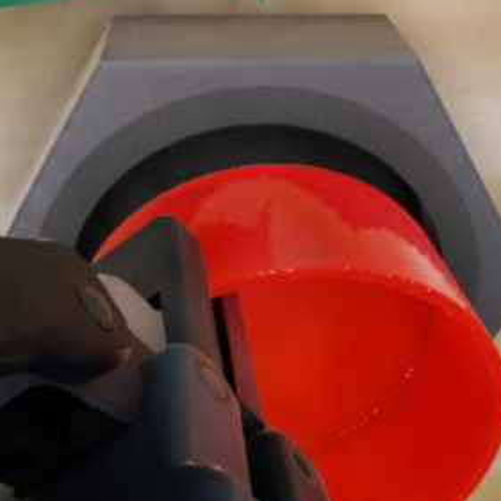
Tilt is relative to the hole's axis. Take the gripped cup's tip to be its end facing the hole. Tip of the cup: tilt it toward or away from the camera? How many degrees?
Away, 4°

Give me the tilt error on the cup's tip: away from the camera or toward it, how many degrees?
Toward the camera, 4°

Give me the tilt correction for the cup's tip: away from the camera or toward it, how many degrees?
Away from the camera, 4°

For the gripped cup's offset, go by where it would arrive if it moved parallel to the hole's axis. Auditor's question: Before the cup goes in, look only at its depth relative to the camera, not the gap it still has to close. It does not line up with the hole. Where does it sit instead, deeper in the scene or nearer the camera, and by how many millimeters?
Nearer the camera, 3.5 mm

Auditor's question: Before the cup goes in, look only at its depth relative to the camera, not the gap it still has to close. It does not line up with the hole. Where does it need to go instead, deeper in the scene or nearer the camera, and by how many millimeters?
Deeper in the scene, 3.5 mm

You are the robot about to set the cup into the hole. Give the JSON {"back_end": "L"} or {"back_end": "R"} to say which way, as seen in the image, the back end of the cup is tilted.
{"back_end": "R"}
